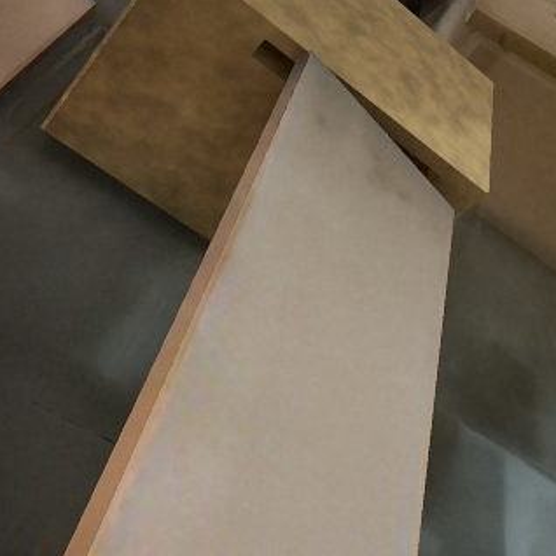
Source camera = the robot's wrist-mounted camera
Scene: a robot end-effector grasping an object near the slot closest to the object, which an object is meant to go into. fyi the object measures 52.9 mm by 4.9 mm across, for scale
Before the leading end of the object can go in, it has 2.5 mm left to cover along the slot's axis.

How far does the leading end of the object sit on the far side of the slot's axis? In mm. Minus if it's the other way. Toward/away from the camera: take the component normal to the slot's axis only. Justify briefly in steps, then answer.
Leading end at (379, 138), slot at (349, 118)
Gap along the axis ≈ 2.5 mm
Pushed straight in, it lands at (380, 132)
Its miss has a component of 5.8 px away from the camera
Scale that way ≈ 3.52 px/mm
Offset = 5.8 / 3.52 = 1.6 mm
So: 1.6
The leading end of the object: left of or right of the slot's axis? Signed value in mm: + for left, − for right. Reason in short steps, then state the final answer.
Leading end at (379, 138), slot at (349, 118)
Gap along the axis ≈ 2.5 mm
Pushed straight in, it lands at (380, 132)
Its miss has a component of 33.7 px right
Scale that way ≈ 4.2 px/mm
Offset = 33.7 / 4.2 = 8.0 mm
So: -8.0
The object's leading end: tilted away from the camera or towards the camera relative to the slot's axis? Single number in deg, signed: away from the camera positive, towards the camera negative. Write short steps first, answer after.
If it were straight, the object would be seen about 34° from end-on
It's seen about 30° from end-on
Its tail end leans 34 - 30 = 4° towards the camera, so its leading end points away from the camera
So: 4
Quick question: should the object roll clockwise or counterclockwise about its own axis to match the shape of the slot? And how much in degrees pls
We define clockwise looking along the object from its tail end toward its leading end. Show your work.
Across its leading end, its midline runs from (303, 55) to (447, 213)
Matched to the slot, that would run from (291, 67) to (460, 203)
So it's rolled about 9° clockwise
So: 9 degrees counterclockwise
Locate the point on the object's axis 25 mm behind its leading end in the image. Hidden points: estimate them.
(364, 195)
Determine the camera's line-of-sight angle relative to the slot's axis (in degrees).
33
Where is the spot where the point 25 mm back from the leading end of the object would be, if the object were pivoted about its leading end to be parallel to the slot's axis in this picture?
(364, 201)
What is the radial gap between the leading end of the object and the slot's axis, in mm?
8.2
